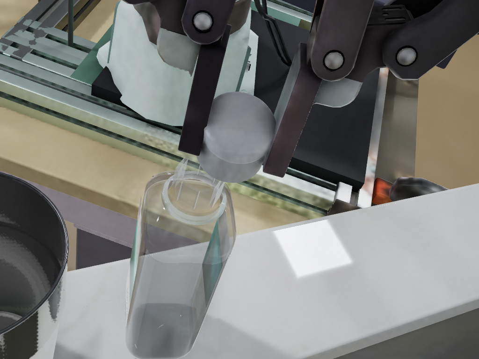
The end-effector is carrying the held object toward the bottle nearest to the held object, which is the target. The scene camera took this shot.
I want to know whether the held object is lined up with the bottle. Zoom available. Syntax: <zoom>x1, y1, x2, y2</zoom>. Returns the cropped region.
<zoom>120, 80, 310, 270</zoom>
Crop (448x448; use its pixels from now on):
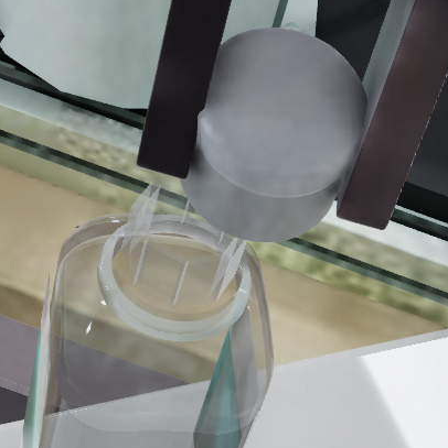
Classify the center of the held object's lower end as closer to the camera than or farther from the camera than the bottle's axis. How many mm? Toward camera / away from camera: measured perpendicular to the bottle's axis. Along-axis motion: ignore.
0.5 mm closer
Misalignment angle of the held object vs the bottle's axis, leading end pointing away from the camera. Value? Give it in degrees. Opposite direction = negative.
15
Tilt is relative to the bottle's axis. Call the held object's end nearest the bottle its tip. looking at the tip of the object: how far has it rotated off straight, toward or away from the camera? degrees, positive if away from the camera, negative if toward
+15°
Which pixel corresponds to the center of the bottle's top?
[191, 218]
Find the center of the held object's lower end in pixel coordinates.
[258, 171]
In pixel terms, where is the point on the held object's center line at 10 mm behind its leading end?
[271, 134]
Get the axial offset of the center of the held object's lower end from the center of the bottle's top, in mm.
14.1
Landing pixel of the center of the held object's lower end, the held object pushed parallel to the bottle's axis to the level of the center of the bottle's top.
[237, 235]
